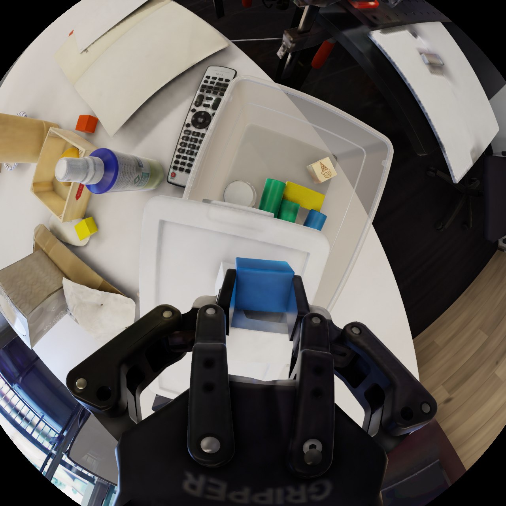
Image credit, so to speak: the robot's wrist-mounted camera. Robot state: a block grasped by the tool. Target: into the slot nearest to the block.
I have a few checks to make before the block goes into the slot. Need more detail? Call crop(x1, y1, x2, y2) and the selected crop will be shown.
crop(170, 210, 320, 360)
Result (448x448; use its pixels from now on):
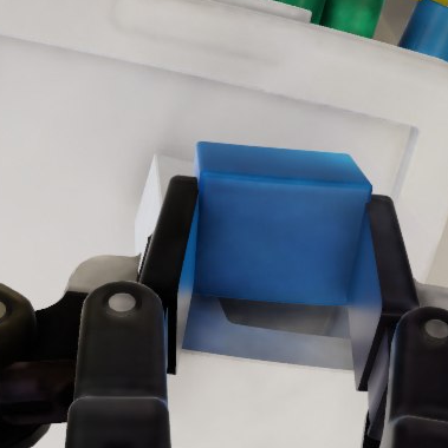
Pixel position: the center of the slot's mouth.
(291, 309)
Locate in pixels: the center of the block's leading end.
(264, 281)
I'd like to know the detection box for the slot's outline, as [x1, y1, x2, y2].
[208, 276, 372, 339]
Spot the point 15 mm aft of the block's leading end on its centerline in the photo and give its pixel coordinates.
(272, 224)
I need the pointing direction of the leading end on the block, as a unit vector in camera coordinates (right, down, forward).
[-0.10, 0.94, 0.34]
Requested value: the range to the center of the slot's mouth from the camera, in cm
14.7 cm
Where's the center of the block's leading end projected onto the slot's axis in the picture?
(298, 292)
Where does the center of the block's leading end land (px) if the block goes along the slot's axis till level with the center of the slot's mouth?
(257, 299)
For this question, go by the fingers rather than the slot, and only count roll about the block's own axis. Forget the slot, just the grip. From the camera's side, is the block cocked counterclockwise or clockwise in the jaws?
counterclockwise
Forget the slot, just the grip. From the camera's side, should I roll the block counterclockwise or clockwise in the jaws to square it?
clockwise
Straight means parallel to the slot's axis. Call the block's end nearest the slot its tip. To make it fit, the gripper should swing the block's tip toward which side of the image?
Left
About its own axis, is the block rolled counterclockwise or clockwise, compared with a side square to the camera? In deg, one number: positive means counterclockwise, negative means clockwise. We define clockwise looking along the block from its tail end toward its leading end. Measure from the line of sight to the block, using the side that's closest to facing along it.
6
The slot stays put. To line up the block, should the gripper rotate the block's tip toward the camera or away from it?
Rotate the tip 6° toward the camera.
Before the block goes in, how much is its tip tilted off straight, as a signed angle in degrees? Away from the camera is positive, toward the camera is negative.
+6°
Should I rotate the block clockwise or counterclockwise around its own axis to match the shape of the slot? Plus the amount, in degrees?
counterclockwise, 10°
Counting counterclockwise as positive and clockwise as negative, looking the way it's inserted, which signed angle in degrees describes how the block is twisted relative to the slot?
-10°
